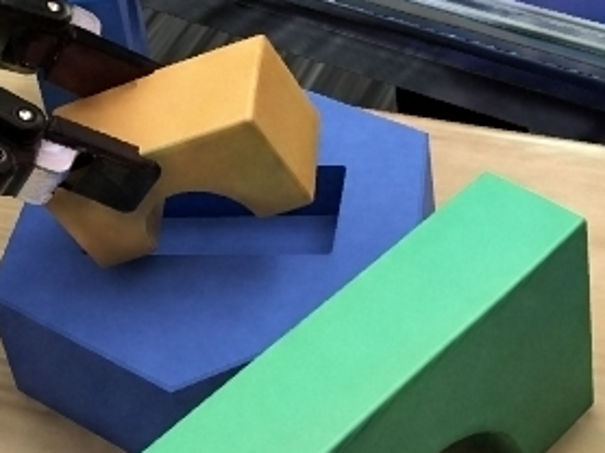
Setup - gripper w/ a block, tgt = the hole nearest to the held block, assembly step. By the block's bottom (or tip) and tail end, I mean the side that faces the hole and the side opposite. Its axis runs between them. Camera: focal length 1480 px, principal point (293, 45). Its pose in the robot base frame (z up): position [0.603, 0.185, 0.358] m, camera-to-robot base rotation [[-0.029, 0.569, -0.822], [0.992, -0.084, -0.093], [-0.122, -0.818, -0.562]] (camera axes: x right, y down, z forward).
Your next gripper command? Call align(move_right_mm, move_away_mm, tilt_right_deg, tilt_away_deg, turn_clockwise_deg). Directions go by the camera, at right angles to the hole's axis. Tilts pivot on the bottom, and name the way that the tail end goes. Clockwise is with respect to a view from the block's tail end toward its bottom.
align(0.2, 9.3, 21, 1, 2)
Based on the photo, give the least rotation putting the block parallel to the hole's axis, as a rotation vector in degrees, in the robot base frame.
[-20, -5, 0]
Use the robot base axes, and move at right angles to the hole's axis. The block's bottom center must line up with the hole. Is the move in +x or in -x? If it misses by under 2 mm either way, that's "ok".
-x
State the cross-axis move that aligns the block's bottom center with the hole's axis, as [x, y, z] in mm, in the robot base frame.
[-9.2, -1.6, 0.0]
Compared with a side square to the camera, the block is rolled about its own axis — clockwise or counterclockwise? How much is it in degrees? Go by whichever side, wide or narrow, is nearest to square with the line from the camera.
32° clockwise
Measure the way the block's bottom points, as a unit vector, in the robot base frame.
[-0.08, 0.35, -0.93]
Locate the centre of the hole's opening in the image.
(216, 209)
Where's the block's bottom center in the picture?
(212, 193)
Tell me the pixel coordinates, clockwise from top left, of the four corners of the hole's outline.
(109, 168), (346, 165), (333, 254), (79, 255)
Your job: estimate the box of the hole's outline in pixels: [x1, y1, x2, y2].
[79, 165, 346, 255]
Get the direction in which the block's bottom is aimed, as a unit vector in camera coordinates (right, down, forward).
[0.46, 0.69, 0.56]
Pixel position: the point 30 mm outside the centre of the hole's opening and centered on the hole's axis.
(201, 137)
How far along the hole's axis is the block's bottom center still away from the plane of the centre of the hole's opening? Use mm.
14 mm
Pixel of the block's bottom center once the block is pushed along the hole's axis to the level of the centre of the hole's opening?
(219, 227)
